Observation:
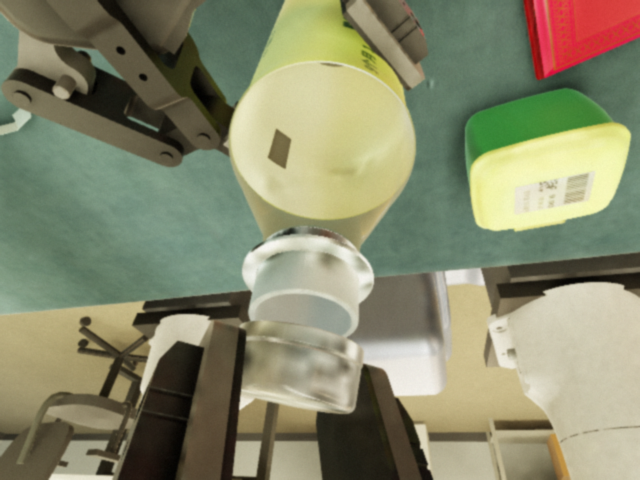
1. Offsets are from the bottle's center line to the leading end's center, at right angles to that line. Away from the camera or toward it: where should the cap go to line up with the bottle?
Toward it
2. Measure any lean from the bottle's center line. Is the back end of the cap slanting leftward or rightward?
It slants leftward.
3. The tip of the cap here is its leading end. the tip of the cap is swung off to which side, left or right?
right
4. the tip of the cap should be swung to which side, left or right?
left
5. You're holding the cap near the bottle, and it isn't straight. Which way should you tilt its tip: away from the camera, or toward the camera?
away
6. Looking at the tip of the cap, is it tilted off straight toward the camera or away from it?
Toward
